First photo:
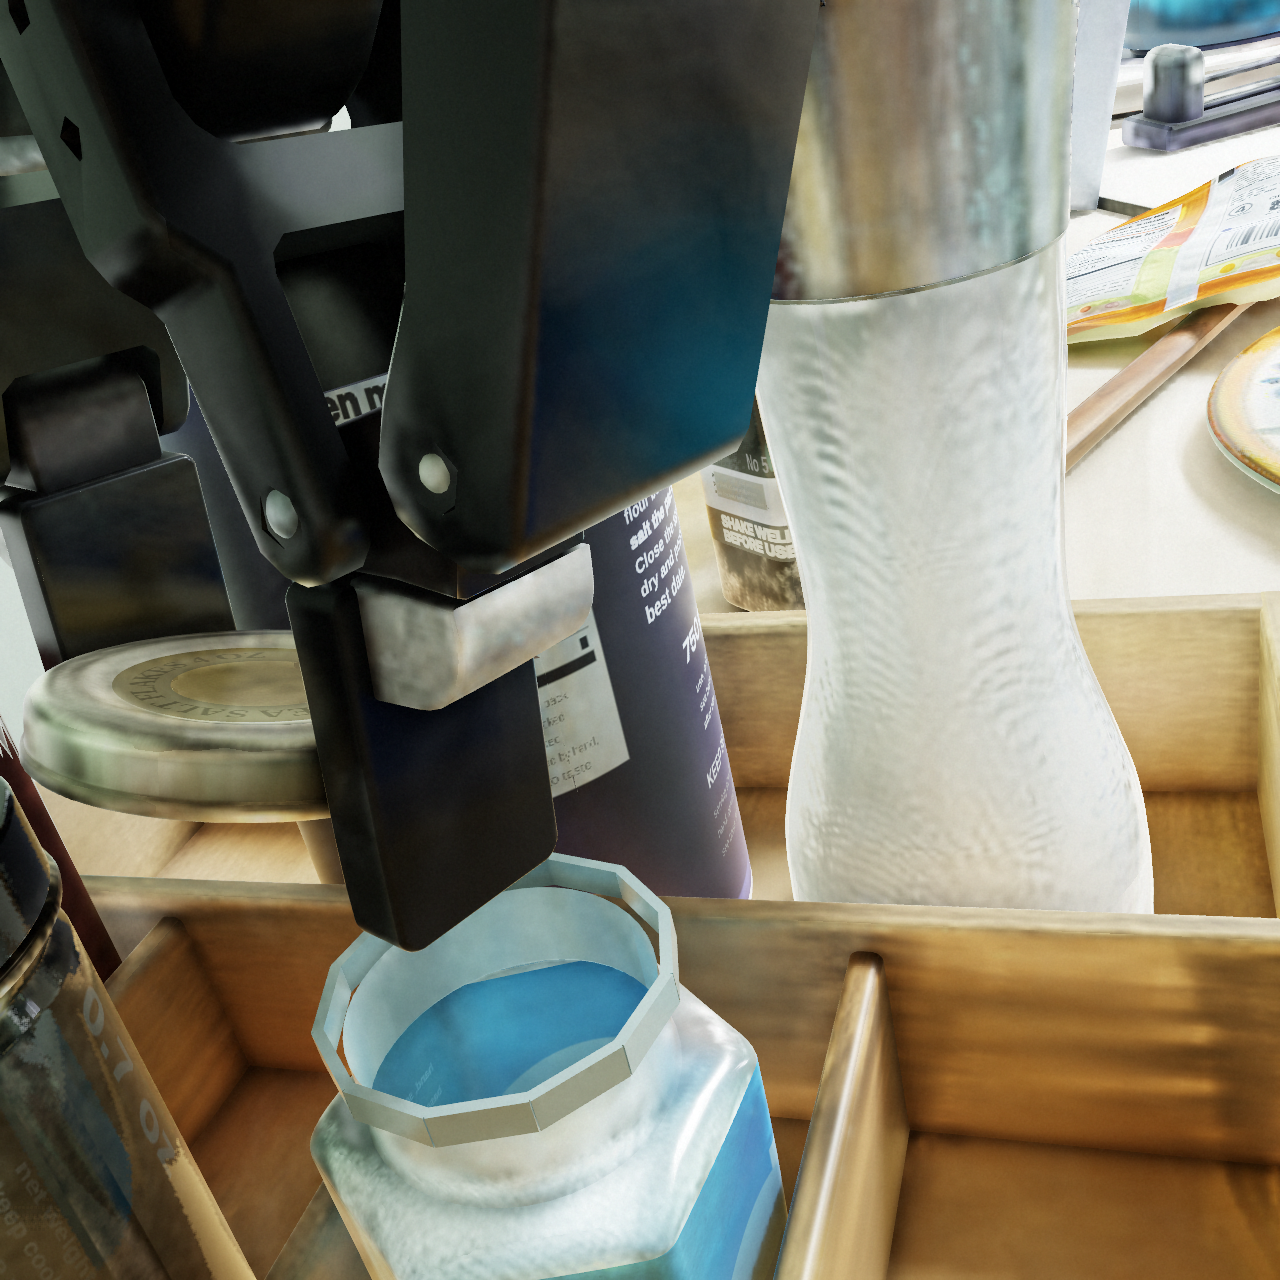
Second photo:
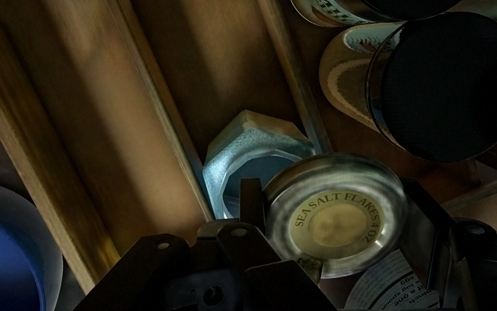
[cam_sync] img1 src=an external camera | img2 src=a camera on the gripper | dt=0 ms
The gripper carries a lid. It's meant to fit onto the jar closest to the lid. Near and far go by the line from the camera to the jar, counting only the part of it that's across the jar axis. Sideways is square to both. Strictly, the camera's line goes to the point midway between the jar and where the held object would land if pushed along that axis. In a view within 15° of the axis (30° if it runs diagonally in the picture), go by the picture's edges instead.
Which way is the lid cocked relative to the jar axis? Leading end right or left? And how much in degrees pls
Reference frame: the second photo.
Right, 10.5 degrees
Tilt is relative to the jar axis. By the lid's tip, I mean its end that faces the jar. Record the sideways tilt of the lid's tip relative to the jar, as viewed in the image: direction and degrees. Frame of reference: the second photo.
Right, 10.5°
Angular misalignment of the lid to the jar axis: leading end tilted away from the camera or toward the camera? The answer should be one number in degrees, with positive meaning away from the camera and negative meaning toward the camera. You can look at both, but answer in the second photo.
-18.4
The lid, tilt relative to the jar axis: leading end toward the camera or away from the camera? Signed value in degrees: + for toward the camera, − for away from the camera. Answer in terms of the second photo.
18.4
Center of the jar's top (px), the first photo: [494, 969]
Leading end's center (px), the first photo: [274, 741]
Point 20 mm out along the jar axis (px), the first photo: [447, 830]
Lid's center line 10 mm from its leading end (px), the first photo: [273, 652]
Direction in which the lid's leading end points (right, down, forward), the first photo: [-0.06, 0.97, 0.22]
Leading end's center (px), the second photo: [329, 213]
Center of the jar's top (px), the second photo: [270, 203]
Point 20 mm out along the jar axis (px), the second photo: [277, 221]
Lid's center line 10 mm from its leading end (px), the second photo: [335, 234]
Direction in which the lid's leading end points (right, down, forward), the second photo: [-0.03, -0.57, 0.82]
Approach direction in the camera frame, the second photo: [-0.07, -0.23, 0.97]
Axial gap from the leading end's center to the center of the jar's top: 31.9 mm
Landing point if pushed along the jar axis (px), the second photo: [311, 185]
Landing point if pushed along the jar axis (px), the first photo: [361, 963]
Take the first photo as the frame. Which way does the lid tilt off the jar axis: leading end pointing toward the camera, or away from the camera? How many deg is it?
Toward, 9.3 degrees
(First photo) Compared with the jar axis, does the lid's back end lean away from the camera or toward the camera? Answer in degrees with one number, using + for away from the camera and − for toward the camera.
9.3
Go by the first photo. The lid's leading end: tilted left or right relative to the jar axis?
Left
